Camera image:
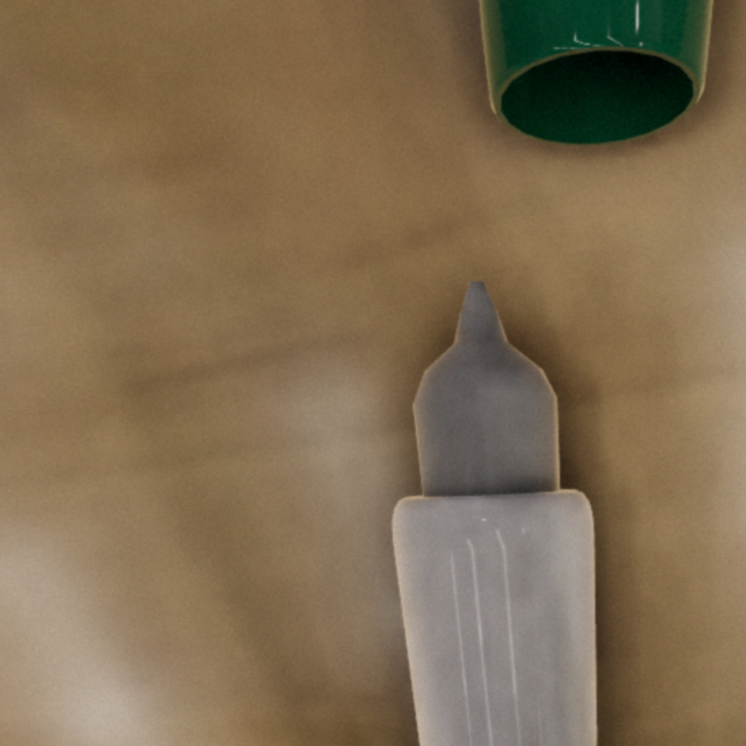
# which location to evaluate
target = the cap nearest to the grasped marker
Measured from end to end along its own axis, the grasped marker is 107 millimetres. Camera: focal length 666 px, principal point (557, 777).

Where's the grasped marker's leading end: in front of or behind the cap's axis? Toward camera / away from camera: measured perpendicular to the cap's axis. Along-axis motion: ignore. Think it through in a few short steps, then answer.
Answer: Leading end at (476, 282), cap at (596, 103)
Gap along the axis ≈ 10.3 mm
Pushed straight in, it lands at (463, 103)
Its miss has a component of 4.4 px toward the viewer
Scale that way ≈ 6.75 px/mm
Offset = 4.4 / 6.75 = 0.7 mm
=> In front
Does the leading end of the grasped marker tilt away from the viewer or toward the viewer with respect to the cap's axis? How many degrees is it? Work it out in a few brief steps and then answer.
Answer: Leading end at (476, 282)
30 mm back along its center line: (503, 663)
If it were straight, that would be at (503, 661)
The difference has a component of 1.9 px toward the viewer
At about 2.94 px/mm, that's 1.9 / 2.94 = 0.6 mm
Its back end leans asin(0.6 / 30) = 1° that way, so its leading end points away from the viewer
=> 1° away
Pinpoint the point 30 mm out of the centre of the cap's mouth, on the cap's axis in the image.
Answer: (599, 544)
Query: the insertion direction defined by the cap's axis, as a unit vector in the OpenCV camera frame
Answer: [-0.03, -0.90, -0.43]
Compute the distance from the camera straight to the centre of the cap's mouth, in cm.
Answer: 6.8 cm
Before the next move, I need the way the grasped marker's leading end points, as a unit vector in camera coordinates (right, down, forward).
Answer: [-0.04, -0.91, -0.41]
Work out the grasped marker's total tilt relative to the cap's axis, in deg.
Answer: 1
